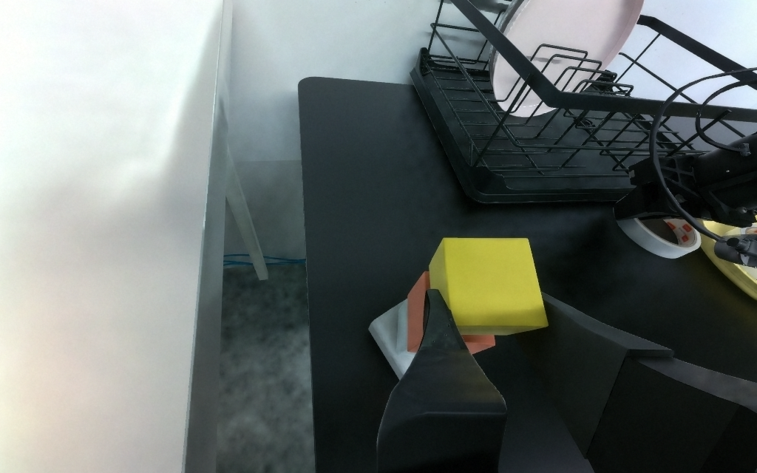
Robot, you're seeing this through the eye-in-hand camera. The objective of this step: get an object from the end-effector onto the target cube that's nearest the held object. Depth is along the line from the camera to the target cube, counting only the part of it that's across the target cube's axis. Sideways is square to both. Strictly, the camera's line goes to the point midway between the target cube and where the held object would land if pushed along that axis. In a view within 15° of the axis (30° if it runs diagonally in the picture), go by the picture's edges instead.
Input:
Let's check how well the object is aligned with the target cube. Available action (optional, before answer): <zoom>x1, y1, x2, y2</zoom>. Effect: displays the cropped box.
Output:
<zoom>400, 250, 540, 390</zoom>
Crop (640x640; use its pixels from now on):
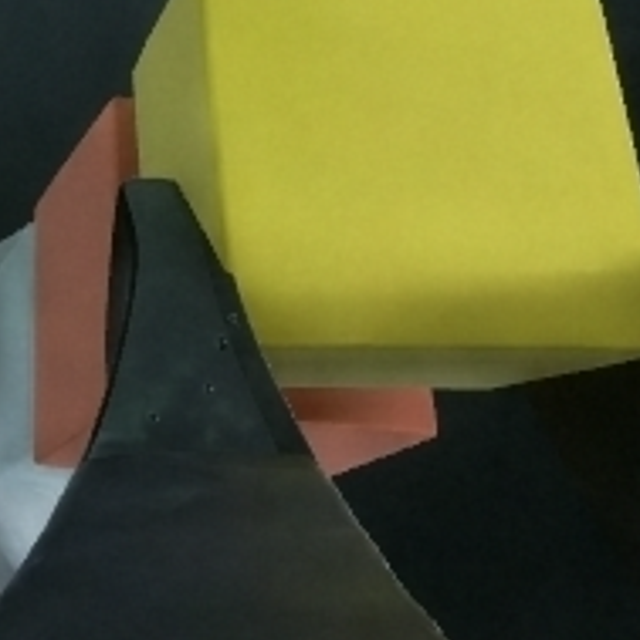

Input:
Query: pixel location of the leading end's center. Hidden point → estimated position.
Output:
[301, 220]

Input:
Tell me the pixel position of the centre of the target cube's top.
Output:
[268, 255]

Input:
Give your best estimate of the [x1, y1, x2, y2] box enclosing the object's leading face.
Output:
[131, 69, 493, 389]

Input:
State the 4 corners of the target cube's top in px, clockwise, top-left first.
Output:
[111, 92], [391, 131], [445, 438], [123, 402]

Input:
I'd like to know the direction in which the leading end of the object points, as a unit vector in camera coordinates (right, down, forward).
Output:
[0.02, 0.42, 0.91]

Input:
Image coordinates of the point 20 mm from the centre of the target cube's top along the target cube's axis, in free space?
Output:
[354, 186]

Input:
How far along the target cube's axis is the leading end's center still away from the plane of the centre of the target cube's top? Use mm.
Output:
6.3 mm

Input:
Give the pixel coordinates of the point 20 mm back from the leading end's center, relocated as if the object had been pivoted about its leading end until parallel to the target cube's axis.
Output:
[395, 144]

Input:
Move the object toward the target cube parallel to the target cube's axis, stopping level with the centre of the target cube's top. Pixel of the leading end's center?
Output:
[277, 240]

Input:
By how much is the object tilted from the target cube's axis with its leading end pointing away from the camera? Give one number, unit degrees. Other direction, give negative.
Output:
14

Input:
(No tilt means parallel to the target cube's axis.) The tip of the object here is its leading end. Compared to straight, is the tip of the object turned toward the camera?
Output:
No

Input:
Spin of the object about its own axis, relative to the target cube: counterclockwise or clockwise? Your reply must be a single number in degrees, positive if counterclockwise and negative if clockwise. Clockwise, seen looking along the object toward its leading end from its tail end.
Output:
4

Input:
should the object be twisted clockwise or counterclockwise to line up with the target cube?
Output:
clockwise

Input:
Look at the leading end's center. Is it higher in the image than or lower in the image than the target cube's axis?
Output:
higher

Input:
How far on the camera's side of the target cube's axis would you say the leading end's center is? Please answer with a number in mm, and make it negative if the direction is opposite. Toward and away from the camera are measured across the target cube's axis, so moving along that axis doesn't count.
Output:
-2.1

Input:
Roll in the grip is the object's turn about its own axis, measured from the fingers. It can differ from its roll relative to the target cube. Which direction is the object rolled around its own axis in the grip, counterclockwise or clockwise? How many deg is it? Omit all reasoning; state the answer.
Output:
0°
